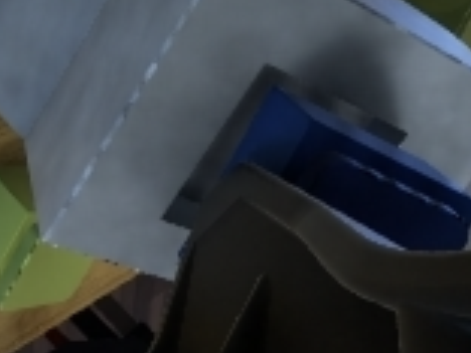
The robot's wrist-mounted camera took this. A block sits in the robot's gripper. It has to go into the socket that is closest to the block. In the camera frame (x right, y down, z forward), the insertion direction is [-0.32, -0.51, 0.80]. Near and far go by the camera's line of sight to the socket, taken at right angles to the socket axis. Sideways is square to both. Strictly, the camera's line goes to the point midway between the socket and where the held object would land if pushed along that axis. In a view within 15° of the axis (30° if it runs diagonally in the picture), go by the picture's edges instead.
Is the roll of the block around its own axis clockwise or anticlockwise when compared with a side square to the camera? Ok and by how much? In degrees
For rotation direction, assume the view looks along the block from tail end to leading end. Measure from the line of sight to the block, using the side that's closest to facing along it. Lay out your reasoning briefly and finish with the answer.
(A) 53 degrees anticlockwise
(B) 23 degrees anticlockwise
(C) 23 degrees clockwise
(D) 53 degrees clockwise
Across its leading end, its midline runs from (259, 288) to (353, 124)
Square to the camera, that would run from (231, 269) to (379, 146)
So it's rolled about 23° anticlockwise
Answer: B

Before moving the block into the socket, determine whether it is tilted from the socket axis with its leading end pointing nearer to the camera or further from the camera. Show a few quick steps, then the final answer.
If it were straight, the block would be seen about 43° from end-on
It's seen about 30° from end-on
Its tail end leans 43 - 30 = 13° nearer to the camera, so its leading end points further from the camera
Answer: further

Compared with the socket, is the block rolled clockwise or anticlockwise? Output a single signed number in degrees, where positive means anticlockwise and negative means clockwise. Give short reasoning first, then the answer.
Across its leading end, its midline runs from (259, 288) to (353, 124)
Matched to the socket, that would run from (258, 288) to (354, 124)
So it's rolled about 0°
Answer: 0

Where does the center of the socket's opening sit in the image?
(287, 175)

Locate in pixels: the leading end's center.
(305, 207)

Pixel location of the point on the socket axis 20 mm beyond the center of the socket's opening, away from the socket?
(331, 247)

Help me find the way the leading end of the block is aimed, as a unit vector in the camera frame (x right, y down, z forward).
[-0.27, -0.30, 0.92]

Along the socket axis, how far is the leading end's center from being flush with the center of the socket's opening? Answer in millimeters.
8.8 mm

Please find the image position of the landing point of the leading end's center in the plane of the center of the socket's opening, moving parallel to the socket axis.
(287, 178)
